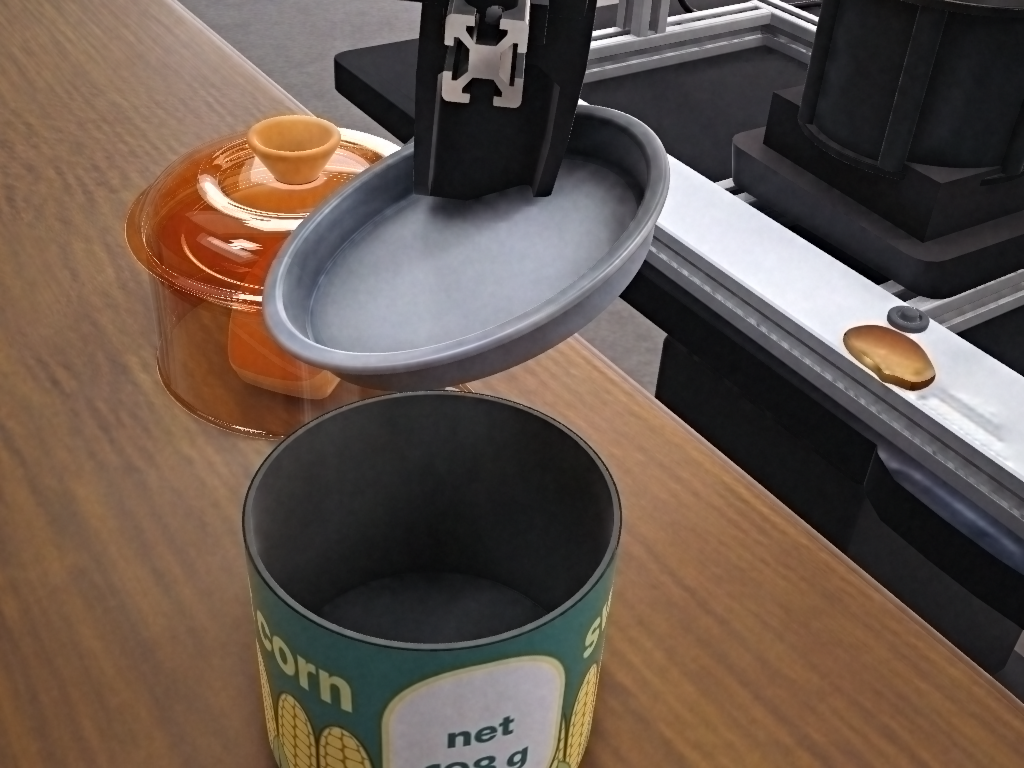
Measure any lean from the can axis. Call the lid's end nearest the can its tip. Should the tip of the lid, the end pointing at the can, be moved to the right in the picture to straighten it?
No

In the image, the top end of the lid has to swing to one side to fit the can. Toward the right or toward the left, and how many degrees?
Toward the right, 22.6°

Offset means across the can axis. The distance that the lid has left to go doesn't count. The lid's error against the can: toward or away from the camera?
Away

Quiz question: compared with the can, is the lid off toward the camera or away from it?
Away from it

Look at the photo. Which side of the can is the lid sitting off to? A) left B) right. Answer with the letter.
B

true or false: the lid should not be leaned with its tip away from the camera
true

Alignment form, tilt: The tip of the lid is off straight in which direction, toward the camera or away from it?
The tip is off straight by 2.5° away from the camera.
